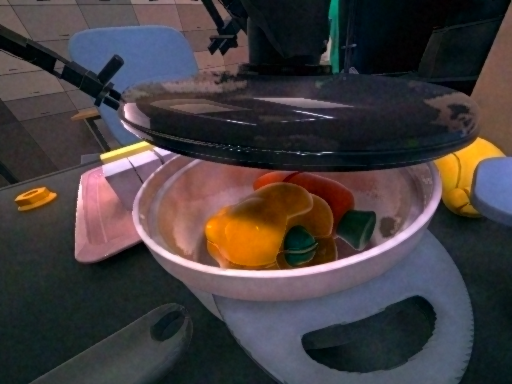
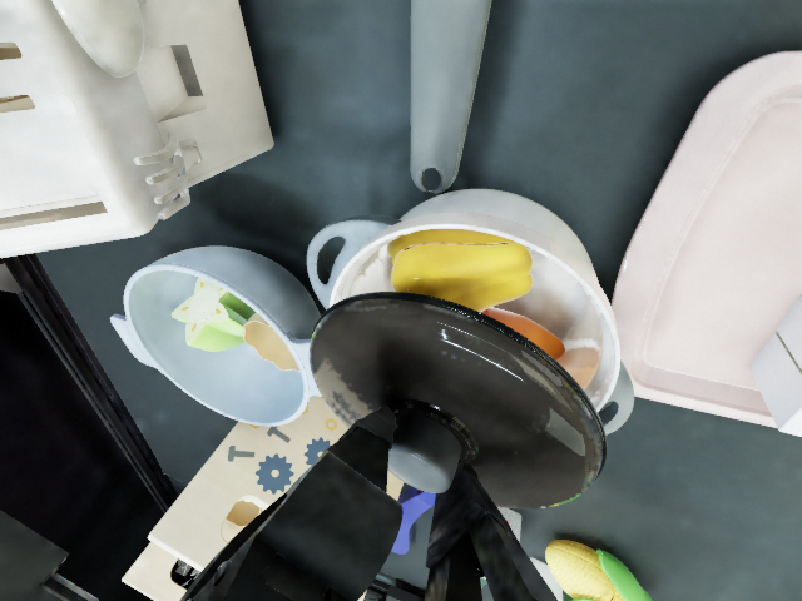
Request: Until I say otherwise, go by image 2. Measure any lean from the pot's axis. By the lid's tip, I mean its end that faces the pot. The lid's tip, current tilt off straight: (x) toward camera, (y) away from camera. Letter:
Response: x
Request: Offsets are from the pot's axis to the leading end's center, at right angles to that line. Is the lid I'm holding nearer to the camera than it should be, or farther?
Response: It's farther than it should be.
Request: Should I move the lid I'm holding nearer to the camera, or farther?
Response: I should move it nearer.
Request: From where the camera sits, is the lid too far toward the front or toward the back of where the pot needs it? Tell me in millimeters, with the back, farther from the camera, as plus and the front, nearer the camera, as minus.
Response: +8.6 mm
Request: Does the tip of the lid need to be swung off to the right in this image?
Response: No.
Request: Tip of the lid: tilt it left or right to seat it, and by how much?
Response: Left by 6°
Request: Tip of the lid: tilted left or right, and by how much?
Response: Right by 6°
